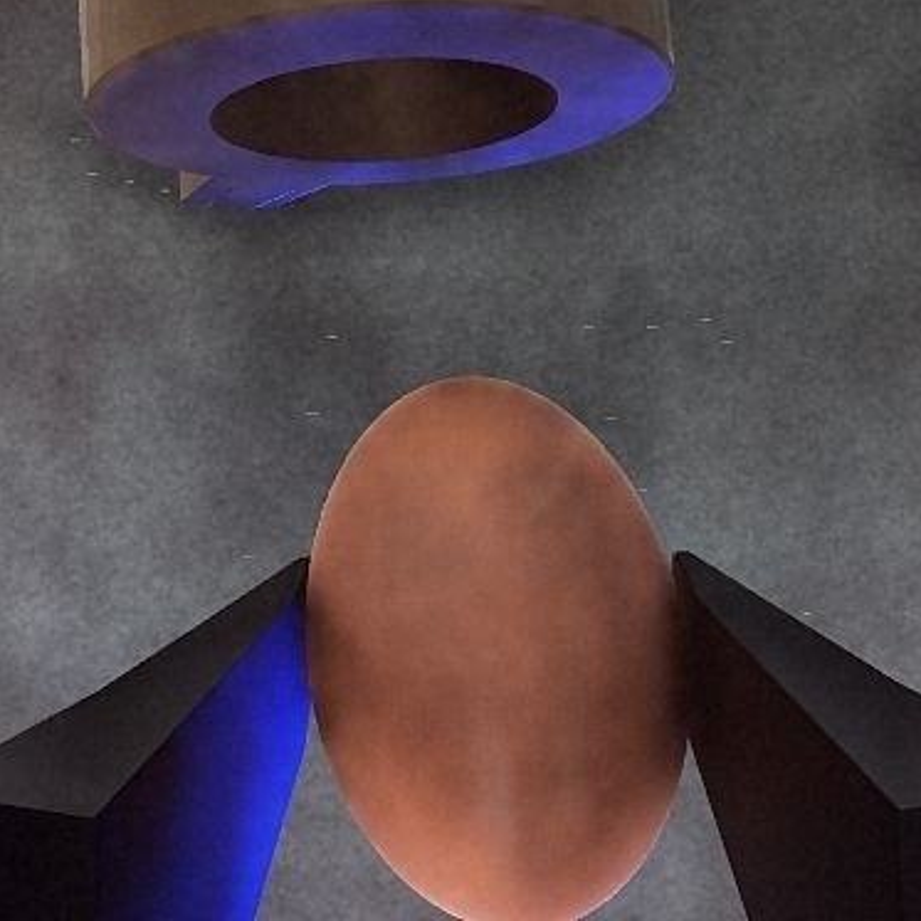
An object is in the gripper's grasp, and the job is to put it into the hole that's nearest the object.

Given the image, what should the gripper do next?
Tilt the object's tail end 4° left and 15° farther from the camera, pivoting on its leading end. Move the object 6 mm left. Then slide it straight in.

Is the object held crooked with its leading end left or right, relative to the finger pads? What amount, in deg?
left, 9°
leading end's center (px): (451, 383)
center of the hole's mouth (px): (386, 117)
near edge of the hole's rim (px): (377, 58)
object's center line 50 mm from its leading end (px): (524, 813)
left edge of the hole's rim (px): (212, 130)
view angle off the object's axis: 72°
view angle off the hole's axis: 73°
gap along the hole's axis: 35 mm
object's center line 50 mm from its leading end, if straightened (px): (485, 796)
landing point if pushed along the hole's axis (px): (429, 113)
